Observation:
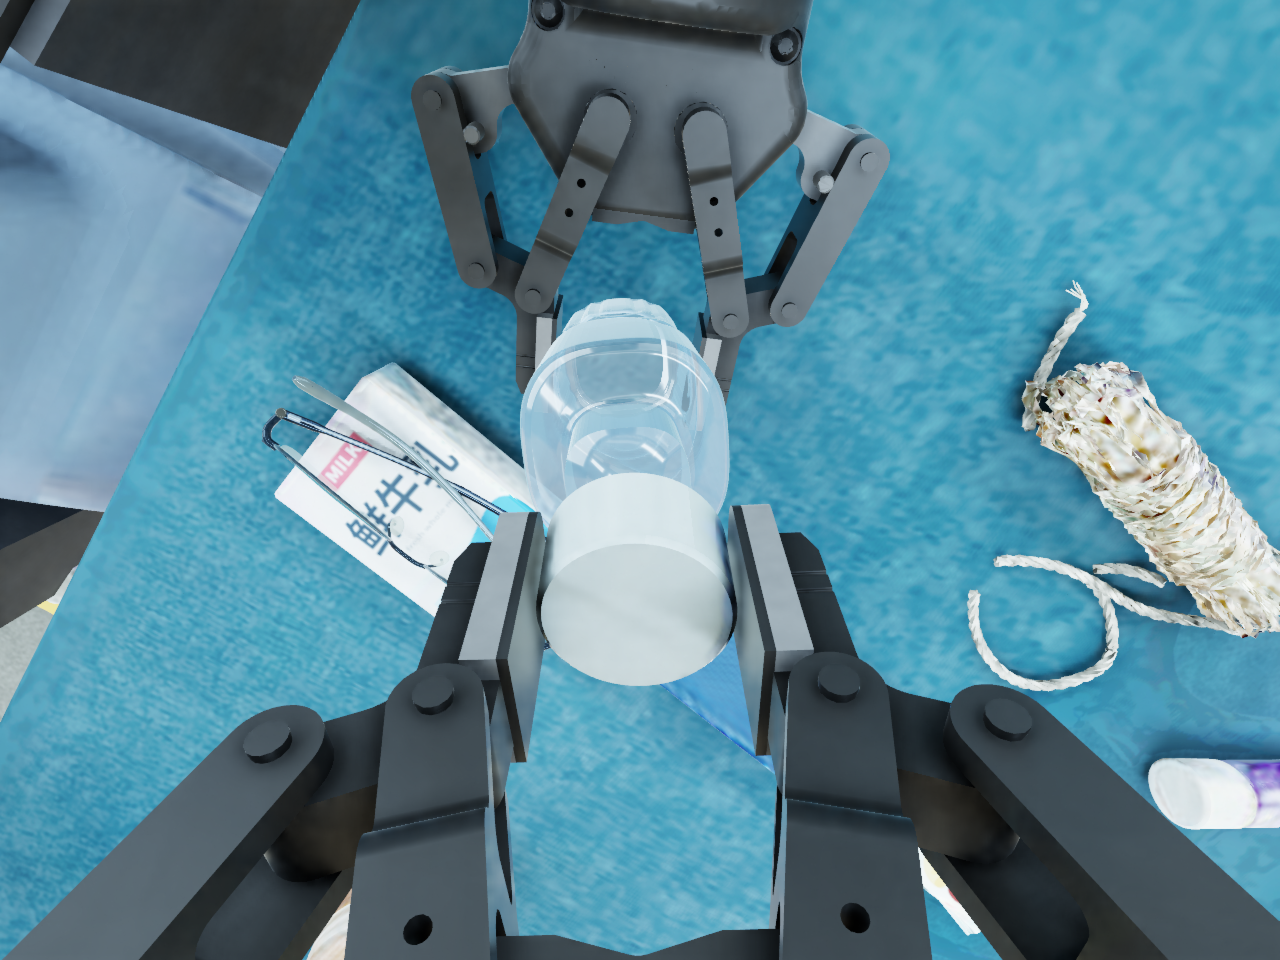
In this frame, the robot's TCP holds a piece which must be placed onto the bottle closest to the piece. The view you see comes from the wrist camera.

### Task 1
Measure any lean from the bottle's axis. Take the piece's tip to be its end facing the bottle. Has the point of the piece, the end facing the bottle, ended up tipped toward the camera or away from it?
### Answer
Toward the camera

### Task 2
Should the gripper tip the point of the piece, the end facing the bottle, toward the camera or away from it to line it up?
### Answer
Away from it

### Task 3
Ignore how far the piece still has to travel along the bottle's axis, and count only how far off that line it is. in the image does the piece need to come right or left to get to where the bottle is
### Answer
left

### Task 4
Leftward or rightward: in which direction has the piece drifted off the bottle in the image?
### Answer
Rightward

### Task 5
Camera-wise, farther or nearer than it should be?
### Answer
Farther

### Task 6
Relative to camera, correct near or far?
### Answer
Near

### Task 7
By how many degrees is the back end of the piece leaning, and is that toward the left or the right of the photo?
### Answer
3°, toward the left.

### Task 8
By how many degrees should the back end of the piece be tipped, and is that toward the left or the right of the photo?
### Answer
3°, toward the right.
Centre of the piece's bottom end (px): (636, 549)
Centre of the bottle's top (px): (628, 490)
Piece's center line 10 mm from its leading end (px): (636, 586)
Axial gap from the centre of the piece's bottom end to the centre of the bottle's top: 12.5 mm
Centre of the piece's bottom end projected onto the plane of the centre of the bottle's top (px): (634, 525)
